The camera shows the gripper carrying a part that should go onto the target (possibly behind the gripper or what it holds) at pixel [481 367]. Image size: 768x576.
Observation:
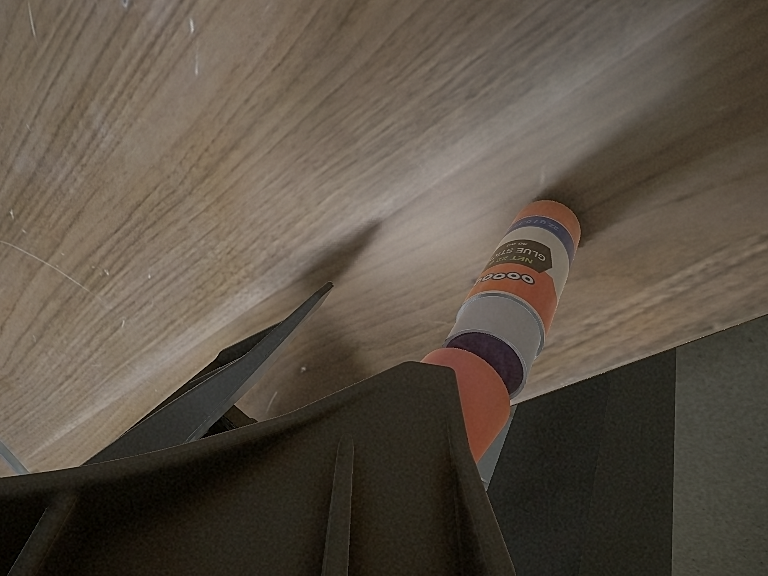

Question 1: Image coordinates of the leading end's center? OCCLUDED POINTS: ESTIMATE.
(462, 392)

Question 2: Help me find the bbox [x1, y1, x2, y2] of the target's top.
[438, 329, 527, 404]

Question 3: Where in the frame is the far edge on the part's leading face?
(446, 425)

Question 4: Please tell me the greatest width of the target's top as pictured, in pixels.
92

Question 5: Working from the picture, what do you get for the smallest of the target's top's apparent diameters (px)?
70

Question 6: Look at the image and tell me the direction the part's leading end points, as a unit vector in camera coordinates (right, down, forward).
[0.54, -0.39, 0.74]

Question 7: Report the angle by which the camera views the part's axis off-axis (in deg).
43.2

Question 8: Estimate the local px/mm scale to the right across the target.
3.7

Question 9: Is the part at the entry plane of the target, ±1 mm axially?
no

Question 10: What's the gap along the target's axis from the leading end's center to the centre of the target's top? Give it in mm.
9 mm

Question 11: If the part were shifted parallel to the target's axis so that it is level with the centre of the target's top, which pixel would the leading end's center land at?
(471, 372)

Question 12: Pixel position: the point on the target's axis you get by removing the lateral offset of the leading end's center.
(472, 387)

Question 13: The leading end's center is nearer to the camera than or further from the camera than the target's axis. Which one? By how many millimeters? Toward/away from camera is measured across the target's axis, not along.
3 mm further

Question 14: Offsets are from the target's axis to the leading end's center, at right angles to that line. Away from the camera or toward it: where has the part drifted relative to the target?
Away from it

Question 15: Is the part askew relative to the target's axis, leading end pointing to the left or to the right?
right

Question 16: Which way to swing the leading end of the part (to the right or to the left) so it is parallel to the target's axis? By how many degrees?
9.5 degrees left
